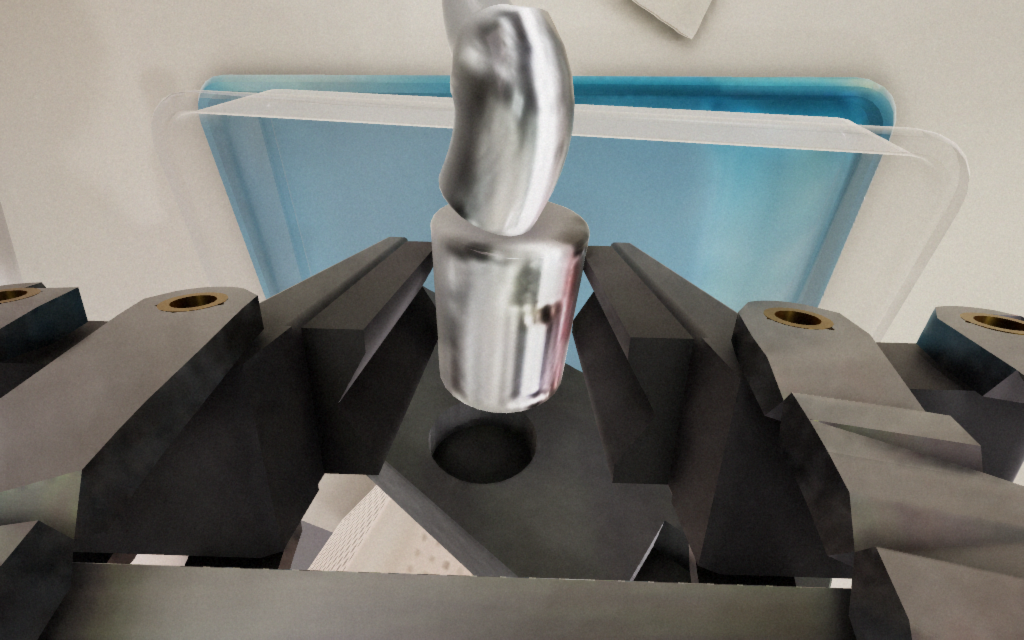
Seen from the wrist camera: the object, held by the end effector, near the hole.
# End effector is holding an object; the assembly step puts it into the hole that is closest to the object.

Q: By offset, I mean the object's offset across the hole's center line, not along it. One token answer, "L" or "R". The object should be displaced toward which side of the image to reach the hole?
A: L
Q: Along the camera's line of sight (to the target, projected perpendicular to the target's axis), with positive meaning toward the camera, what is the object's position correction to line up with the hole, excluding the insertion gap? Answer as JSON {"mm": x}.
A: {"mm": -5.5}
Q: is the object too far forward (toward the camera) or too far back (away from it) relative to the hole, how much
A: too far forward, 5.5 mm
